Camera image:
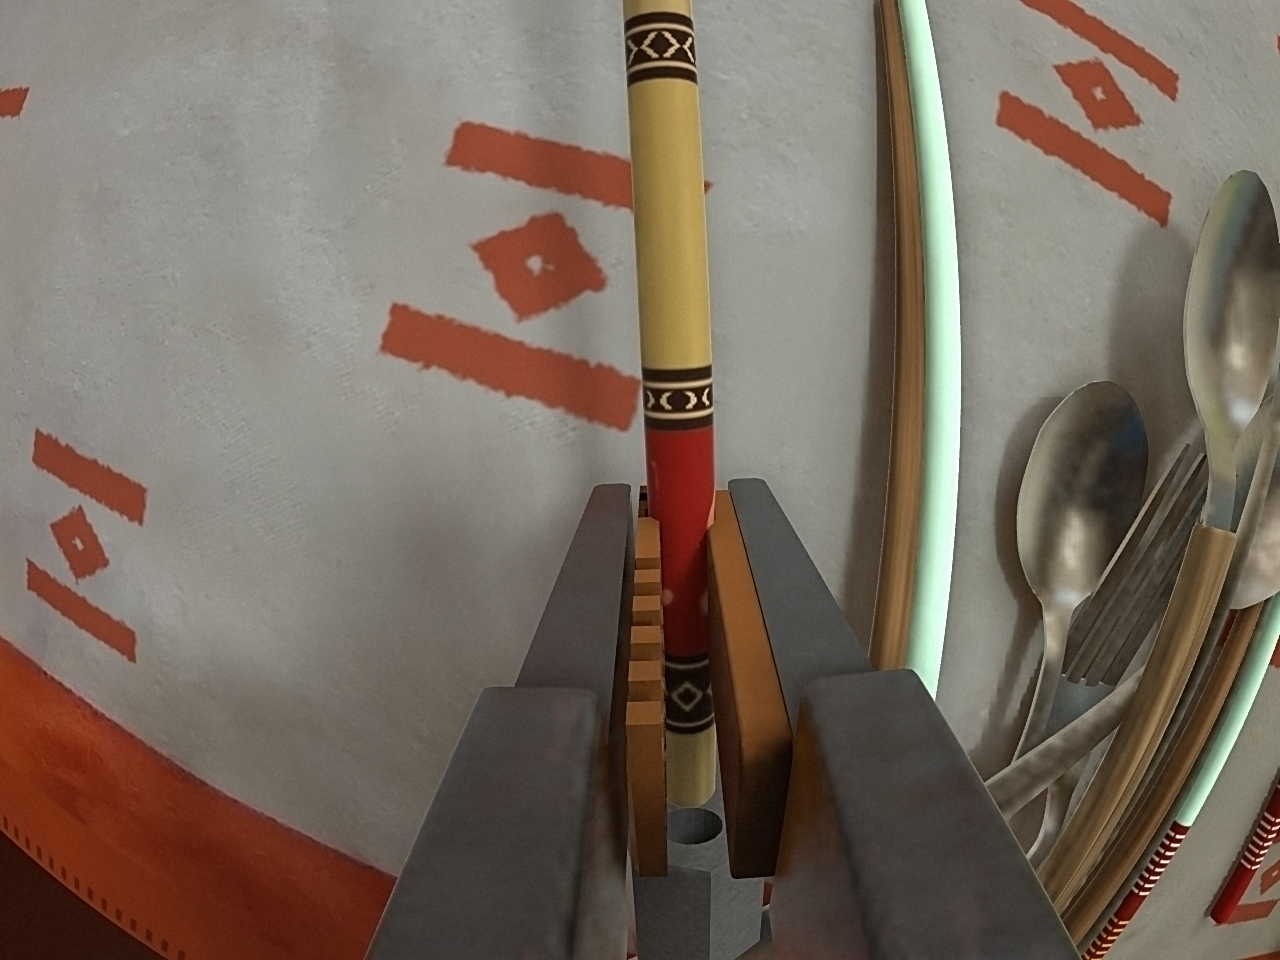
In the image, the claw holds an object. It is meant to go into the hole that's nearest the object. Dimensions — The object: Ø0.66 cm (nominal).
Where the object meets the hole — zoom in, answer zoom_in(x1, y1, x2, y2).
zoom_in(530, 530, 880, 880)
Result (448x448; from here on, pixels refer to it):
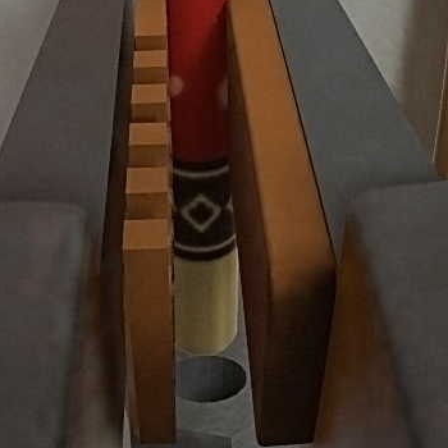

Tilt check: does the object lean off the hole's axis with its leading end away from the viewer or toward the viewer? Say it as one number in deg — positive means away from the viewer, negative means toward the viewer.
+10.8

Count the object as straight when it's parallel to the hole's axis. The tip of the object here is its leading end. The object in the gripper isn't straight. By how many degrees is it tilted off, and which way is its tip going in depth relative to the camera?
10.8°, tip away from the camera

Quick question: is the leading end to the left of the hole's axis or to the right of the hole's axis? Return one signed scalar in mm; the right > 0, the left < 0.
-0.3

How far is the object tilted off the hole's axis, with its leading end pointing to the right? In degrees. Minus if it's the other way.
-0.1
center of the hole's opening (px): (206, 378)
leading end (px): (202, 336)
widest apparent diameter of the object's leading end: 69 px
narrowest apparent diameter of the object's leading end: 47 px
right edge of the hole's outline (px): (247, 376)
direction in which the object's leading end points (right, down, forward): [0.05, 0.95, 0.30]
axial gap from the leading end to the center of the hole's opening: 7.8 mm
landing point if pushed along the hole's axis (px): (203, 396)
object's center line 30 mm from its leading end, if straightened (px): (195, 40)
